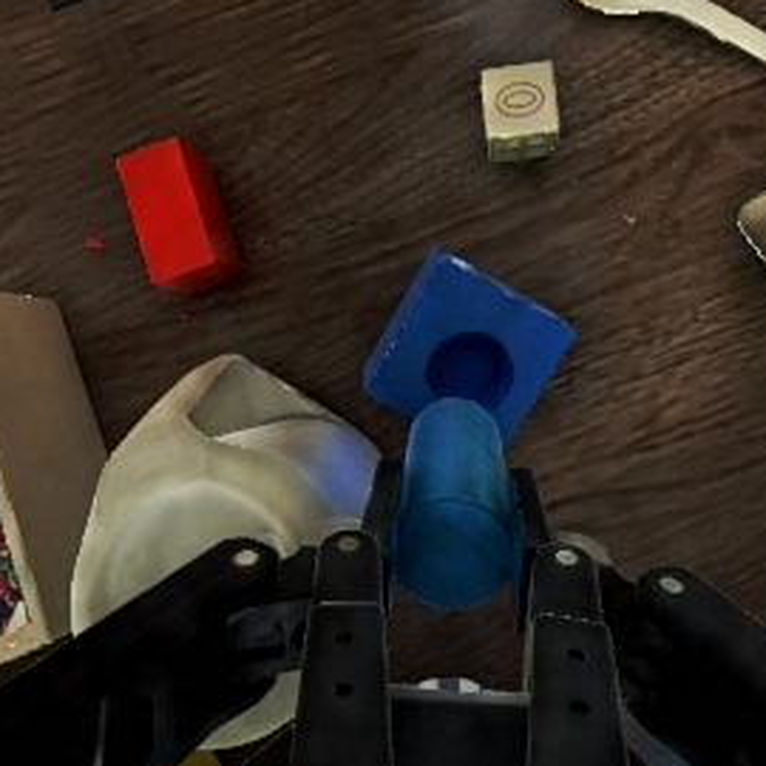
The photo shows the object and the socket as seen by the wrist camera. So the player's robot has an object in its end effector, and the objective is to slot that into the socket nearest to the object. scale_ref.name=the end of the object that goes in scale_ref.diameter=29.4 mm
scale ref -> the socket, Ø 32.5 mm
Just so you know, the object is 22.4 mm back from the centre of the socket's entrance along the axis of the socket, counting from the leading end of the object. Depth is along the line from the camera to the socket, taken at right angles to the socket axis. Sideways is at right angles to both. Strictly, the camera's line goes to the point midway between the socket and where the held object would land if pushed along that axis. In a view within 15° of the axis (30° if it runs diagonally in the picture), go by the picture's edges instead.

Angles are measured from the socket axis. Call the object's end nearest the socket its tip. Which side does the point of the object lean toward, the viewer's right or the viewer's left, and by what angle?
The viewer's right, 8.3°

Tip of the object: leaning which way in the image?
Right

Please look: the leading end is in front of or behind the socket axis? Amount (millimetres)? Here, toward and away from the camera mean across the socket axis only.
9.9 mm behind
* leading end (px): (454, 439)
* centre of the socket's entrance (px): (469, 375)
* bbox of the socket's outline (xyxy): [424, 331, 514, 418]
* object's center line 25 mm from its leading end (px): (453, 479)
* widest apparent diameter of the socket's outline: 91 px
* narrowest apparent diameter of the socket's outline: 85 px
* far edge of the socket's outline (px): (484, 415)
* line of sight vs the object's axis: 26.1°
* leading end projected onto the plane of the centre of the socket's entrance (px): (446, 412)
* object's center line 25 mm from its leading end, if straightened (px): (466, 477)
